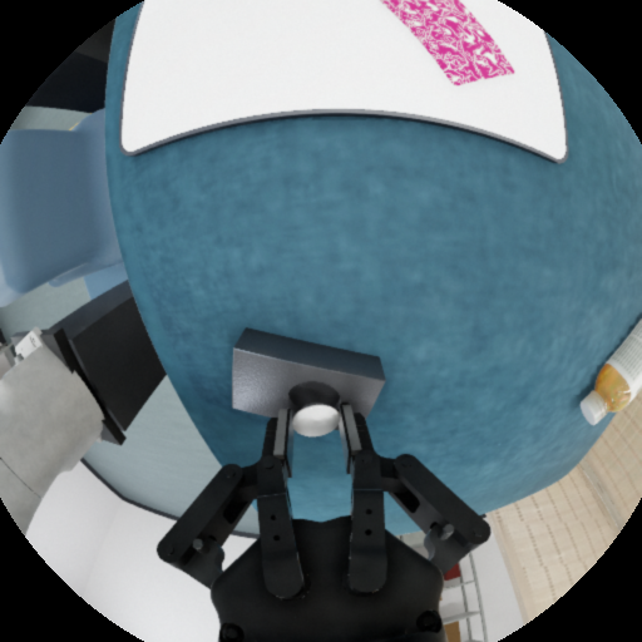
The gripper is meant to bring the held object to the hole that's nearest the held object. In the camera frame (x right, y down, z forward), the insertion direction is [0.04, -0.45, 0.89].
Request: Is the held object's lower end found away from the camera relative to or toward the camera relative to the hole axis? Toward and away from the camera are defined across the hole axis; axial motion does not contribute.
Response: away
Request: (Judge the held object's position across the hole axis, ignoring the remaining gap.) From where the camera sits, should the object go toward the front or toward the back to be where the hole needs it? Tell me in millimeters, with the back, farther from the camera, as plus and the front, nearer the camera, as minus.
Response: -5.1 mm
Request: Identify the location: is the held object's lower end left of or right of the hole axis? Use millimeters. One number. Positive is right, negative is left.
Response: +1.1
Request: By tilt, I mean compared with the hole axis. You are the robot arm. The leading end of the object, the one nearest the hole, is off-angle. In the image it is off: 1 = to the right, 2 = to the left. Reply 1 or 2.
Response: 2
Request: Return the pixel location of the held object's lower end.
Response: (314, 413)
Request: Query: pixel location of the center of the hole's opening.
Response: (313, 401)
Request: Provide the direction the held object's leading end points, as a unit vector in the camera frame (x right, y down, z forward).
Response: [-0.15, -0.45, 0.88]
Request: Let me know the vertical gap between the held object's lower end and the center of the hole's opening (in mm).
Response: 4.8 mm
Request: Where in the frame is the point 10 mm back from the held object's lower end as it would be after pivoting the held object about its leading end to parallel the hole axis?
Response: (313, 425)
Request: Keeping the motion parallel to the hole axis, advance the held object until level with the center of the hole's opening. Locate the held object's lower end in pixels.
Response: (315, 407)
